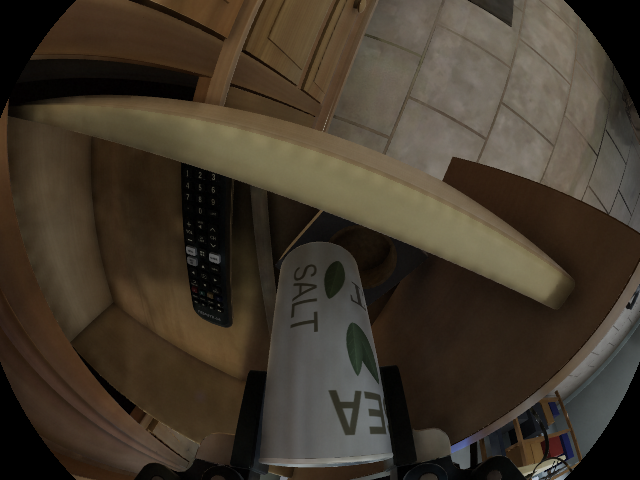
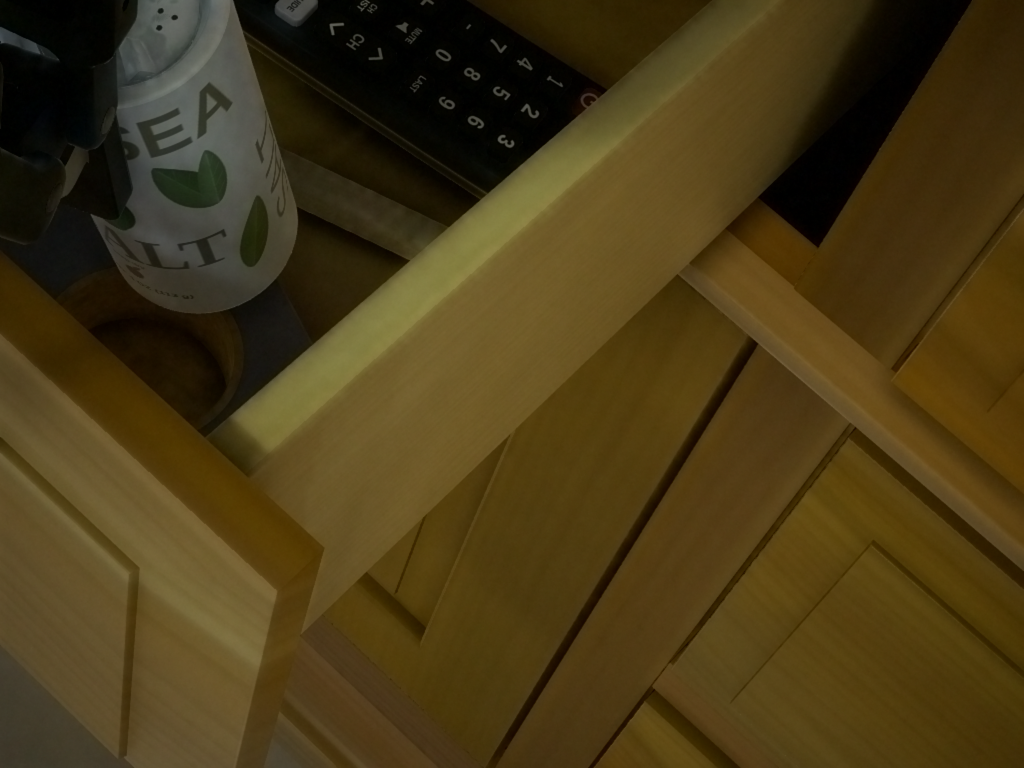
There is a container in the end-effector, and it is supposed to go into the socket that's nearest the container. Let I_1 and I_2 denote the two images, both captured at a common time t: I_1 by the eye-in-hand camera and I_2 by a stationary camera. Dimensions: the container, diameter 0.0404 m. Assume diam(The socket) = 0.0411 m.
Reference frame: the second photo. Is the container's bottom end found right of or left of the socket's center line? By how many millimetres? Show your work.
Leading end at (205, 231), socket at (140, 352)
Gap along the axis ≈ 23.8 mm
Pushed straight in, it lands at (199, 287)
Its miss has a component of 52.0 px right
Scale that way ≈ 4.54 px/mm
Offset = 52.0 / 4.54 = 11.5 mm
Final answer: 11.5 mm right

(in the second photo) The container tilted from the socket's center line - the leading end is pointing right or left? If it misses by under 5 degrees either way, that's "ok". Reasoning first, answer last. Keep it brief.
Leading end at (205, 231)
50 mm back along its center line: (159, 118)
If it were straight, that would be at (222, 92)
The difference has a component of 59.5 px left
At about 5.26 px/mm, that's 59.5 / 5.26 = 11.3 mm
Its rear end leans asin(11.3 / 50) = 13° that way, so its leading end points right
Final answer: Right

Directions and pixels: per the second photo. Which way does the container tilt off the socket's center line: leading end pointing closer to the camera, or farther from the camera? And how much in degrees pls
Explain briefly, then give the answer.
Leading end at (205, 231)
50 mm back along its center line: (159, 118)
If it were straight, that would be at (222, 92)
The difference has a component of 27.9 px closer to the camera
At about 4.21 px/mm, that's 27.9 / 4.21 = 6.6 mm
Its rear end leans asin(6.6 / 50) = 8° that way, so its leading end points farther from the camera
Final answer: 8 degrees farther

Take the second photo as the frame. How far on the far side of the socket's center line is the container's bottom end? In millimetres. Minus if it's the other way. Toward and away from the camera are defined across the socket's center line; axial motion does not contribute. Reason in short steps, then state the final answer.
The second photo: leading end at (205, 231), socket at (140, 352)
The first photo: leading end at (319, 271), socket at (360, 259)
Let g be the gap along the axis, d the offset away from the second photo's camera, and s the offset to the right in the second photo
s ≈ 11.5 mm
In the second photo it looks 27.1 mm out along the axis: 0.49 g + 0.87 d - 0.02 s = 27.1
In the first photo it looks -21.1 mm across the axis (right is positive): -0.93 d - 0.37 s = -21.1
Solving: g = 23.6 mm, d = 18.1 mm
Final answer: 18.1
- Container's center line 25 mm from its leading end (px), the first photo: (320, 308)
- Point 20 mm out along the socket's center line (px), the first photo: (359, 277)
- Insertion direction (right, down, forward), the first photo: [0.18, -0.41, 0.90]
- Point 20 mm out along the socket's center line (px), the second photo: (143, 306)
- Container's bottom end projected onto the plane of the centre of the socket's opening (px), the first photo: (326, 251)
